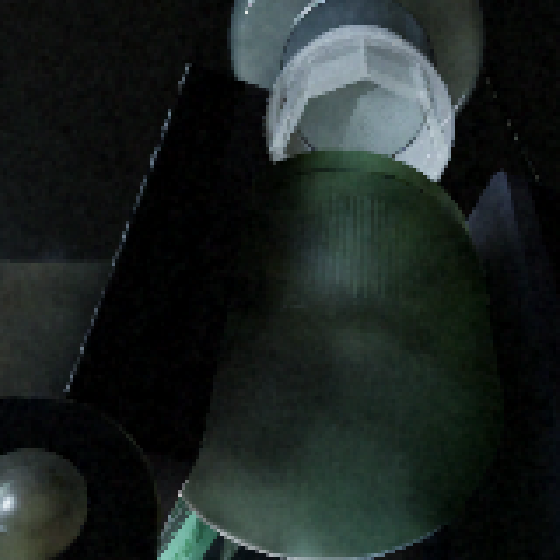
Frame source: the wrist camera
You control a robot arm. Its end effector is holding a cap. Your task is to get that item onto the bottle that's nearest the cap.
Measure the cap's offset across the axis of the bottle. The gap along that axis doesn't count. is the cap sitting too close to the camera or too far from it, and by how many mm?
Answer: too far from the camera, 3.3 mm
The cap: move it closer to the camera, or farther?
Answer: Closer
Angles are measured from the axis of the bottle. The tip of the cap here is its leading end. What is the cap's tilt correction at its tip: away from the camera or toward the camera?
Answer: The tip needs 13° away from the camera.
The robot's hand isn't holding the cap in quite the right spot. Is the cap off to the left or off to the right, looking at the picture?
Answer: It's off to the left.
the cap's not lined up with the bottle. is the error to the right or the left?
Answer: to the left
